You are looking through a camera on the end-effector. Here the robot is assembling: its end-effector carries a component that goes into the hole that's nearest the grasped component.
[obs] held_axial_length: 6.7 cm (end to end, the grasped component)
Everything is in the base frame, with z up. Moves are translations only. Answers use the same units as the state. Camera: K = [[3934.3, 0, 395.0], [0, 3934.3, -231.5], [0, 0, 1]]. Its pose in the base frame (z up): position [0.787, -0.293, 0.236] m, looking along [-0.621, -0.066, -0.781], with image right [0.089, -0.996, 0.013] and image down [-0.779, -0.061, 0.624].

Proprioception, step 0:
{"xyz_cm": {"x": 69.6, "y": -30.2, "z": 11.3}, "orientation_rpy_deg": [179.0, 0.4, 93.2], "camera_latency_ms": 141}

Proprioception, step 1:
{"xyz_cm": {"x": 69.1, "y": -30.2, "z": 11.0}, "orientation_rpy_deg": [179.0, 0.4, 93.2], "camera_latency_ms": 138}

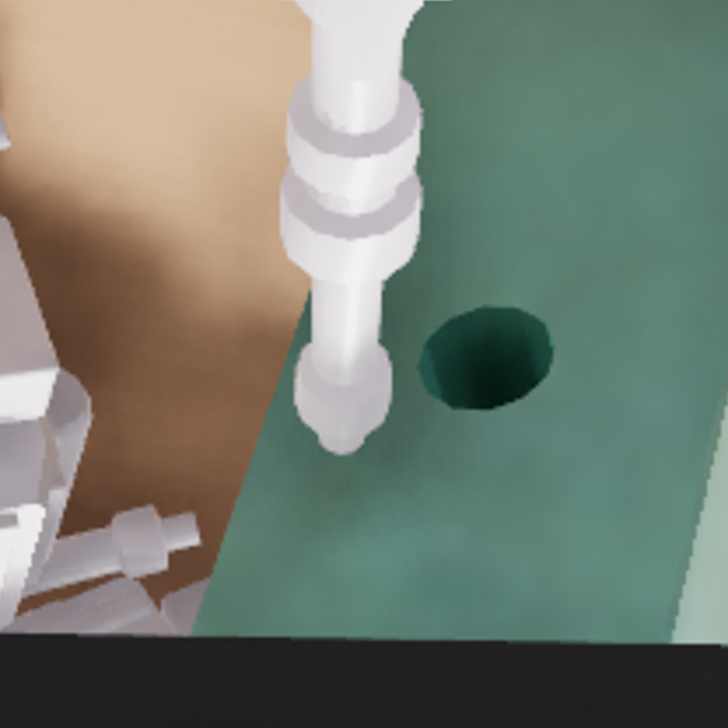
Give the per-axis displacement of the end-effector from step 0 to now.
{"x": -0.5, "y": 0.0, "z": -0.3}

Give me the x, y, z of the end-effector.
{"x": 69.1, "y": -30.2, "z": 11.0}
